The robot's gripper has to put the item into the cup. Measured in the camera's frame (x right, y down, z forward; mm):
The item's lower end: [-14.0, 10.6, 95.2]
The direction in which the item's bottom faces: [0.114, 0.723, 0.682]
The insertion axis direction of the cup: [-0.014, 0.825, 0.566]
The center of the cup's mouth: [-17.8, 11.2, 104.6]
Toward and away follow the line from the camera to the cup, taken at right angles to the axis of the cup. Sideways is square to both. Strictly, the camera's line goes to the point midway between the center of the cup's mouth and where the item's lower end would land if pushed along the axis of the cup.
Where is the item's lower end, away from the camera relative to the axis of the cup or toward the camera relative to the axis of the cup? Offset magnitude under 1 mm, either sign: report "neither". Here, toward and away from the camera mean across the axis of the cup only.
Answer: Toward
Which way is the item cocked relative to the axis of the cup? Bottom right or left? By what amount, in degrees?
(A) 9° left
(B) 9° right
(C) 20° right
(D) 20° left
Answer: B
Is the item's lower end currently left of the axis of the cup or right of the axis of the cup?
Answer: Right
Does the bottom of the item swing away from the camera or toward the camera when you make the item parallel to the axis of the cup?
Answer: Toward
